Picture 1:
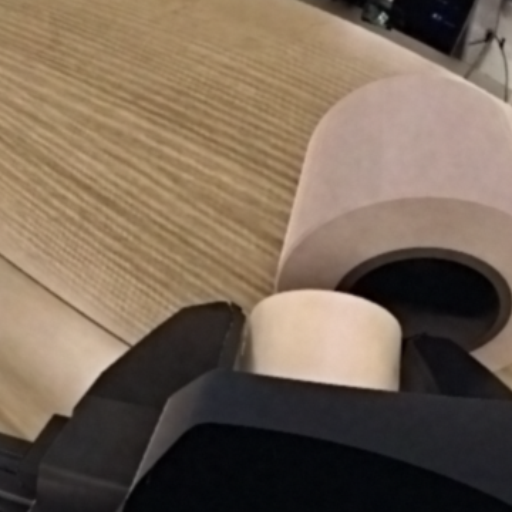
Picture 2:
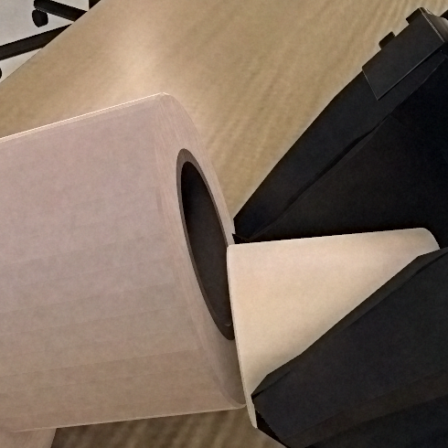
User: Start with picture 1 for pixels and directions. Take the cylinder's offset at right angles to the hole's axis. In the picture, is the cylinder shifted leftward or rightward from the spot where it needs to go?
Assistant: It's shifted leftward.
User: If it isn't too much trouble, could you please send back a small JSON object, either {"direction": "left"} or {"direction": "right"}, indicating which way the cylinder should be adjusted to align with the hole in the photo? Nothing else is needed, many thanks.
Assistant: {"direction": "right"}
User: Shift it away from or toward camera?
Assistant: Toward
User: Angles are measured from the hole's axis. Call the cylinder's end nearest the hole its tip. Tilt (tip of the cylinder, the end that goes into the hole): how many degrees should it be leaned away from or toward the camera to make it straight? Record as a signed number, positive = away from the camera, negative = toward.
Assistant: 9°
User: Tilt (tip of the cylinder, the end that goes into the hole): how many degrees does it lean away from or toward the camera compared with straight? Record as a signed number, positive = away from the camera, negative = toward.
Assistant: -9°
